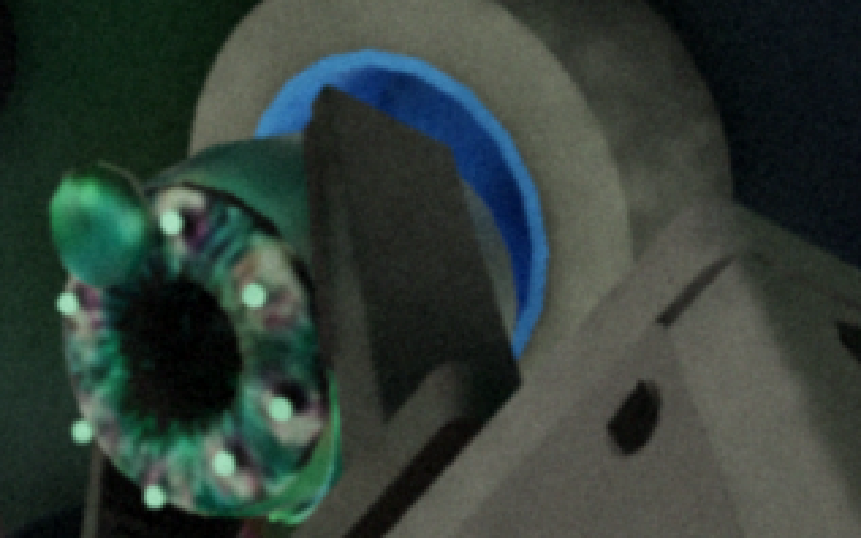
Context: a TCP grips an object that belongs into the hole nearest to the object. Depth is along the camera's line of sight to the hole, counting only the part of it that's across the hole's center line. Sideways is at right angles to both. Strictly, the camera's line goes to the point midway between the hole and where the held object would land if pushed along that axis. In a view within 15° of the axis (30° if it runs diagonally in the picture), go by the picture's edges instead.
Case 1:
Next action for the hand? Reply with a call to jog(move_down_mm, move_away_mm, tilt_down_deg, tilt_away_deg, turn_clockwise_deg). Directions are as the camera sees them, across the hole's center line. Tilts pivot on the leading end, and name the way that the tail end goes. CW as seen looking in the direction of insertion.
jog(-7.9, 1.5, 5, 6, 0)
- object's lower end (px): [377, 291]
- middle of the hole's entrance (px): [384, 232]
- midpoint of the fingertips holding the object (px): [265, 287]
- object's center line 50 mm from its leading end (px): [164, 357]
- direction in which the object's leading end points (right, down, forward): [0.57, -0.13, 0.81]
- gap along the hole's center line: 9.6 mm
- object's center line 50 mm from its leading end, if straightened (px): [151, 402]
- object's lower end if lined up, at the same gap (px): [348, 248]
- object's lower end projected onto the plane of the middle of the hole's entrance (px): [412, 274]
